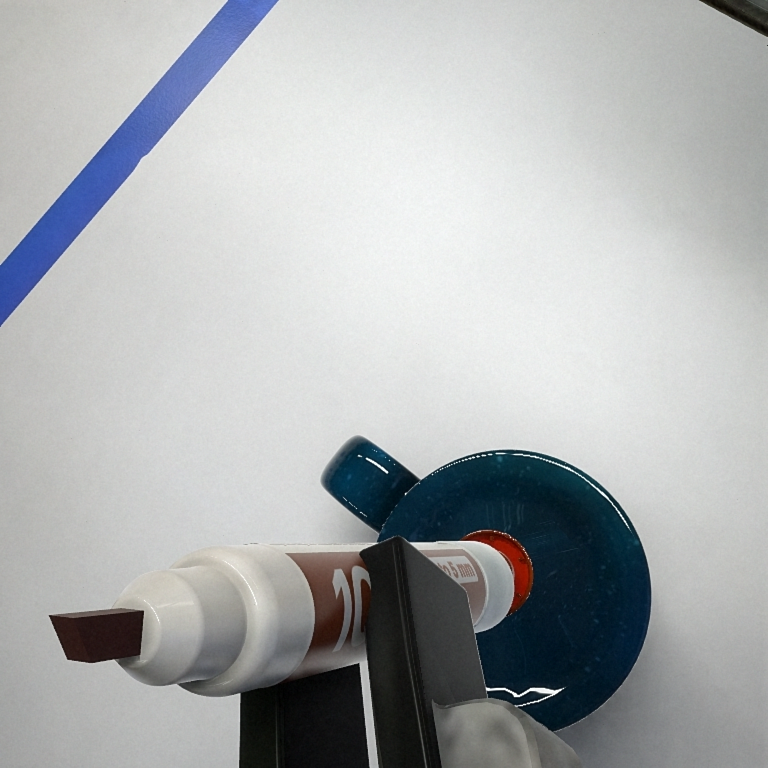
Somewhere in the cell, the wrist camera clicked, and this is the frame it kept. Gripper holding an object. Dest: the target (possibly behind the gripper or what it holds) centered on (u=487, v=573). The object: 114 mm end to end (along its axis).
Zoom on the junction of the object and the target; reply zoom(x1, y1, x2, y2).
zoom(410, 510, 560, 660)
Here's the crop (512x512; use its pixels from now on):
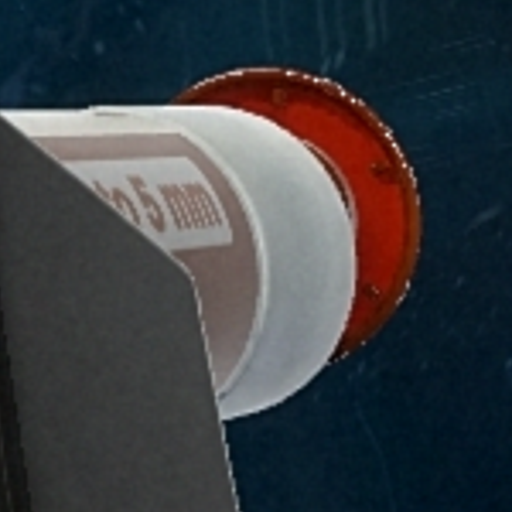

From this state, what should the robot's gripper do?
Tilt the object's back end 16° to the right and 3° toward the top of the picture, pivoting on its leading end. Move the object 3 mm to the right and 3 mm toward the top of the picture. Then push it straight on.

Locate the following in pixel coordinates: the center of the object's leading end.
(212, 259)

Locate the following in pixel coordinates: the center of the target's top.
(263, 217)

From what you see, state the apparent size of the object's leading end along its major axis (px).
311 px

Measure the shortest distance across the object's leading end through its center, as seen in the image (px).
284 px

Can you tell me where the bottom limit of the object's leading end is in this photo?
(218, 416)

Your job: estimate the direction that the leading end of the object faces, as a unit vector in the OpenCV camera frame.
[0.42, 0.15, 0.89]

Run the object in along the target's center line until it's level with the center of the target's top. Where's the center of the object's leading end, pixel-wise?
(216, 260)

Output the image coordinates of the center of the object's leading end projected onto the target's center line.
(260, 216)
